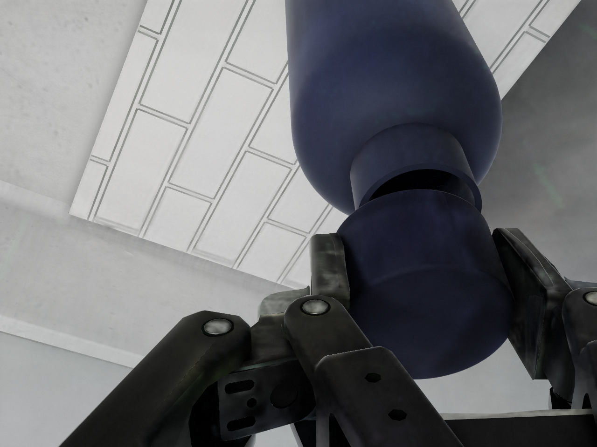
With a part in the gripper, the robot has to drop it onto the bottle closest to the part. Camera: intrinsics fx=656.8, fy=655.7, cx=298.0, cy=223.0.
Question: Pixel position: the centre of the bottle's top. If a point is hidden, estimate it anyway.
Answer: (419, 214)
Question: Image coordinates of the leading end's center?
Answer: (409, 249)
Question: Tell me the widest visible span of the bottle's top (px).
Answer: 126
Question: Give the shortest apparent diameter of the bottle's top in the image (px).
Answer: 93
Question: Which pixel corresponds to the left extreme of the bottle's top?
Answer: (358, 229)
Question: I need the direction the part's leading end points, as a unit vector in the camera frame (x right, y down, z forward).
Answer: [-0.02, -0.67, 0.75]
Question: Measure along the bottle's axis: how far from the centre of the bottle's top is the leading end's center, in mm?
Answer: 18.9 mm
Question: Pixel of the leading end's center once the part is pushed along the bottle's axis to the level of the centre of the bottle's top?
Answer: (398, 204)
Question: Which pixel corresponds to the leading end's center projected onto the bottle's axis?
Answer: (431, 258)
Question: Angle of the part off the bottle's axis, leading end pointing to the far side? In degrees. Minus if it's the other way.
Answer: -1
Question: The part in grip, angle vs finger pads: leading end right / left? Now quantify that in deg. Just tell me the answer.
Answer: 0 deg
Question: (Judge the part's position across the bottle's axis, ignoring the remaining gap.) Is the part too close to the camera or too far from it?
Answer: Too close
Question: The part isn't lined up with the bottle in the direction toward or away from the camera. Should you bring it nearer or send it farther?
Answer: Farther
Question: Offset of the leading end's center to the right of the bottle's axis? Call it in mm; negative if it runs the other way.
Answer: -5.1
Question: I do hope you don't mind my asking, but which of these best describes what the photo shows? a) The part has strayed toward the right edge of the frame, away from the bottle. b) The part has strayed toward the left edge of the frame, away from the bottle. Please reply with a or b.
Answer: b
